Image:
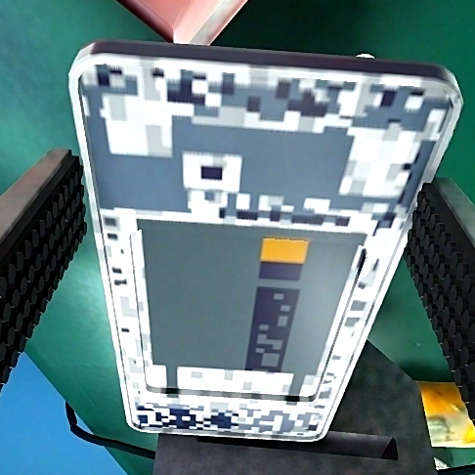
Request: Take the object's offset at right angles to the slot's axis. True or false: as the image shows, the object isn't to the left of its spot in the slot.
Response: False

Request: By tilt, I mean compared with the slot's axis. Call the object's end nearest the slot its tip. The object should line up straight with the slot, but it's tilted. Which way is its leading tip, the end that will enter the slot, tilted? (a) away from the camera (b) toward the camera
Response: a

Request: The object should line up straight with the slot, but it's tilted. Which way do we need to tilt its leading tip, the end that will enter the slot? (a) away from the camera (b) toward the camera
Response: b

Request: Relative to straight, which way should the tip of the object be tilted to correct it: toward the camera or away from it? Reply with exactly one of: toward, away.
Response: toward
